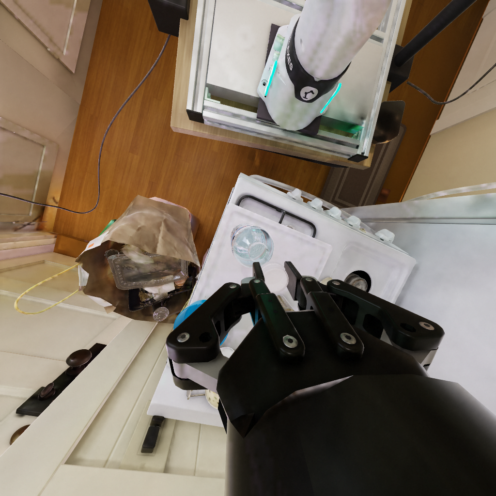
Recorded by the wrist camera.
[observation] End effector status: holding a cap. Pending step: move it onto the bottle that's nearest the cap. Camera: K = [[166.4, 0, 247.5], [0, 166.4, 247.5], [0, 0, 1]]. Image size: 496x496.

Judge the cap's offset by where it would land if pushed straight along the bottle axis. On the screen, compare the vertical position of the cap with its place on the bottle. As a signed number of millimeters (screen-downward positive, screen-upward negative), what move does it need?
-14.0 mm

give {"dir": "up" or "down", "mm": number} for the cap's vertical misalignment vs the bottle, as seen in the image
{"dir": "down", "mm": 14.0}

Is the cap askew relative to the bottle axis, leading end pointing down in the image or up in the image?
up

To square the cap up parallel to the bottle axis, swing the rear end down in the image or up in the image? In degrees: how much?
9° up
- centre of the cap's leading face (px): (271, 274)
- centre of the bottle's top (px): (259, 253)
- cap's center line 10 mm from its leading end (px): (273, 279)
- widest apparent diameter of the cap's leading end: 28 px
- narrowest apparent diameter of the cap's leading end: 25 px
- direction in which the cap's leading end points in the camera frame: [-0.05, -0.32, 0.95]

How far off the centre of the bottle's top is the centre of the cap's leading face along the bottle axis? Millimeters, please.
Hard to tell at this size: about 22 to 43 mm. A closer look would help.
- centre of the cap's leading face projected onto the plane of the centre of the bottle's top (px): (264, 264)
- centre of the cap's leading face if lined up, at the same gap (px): (266, 260)
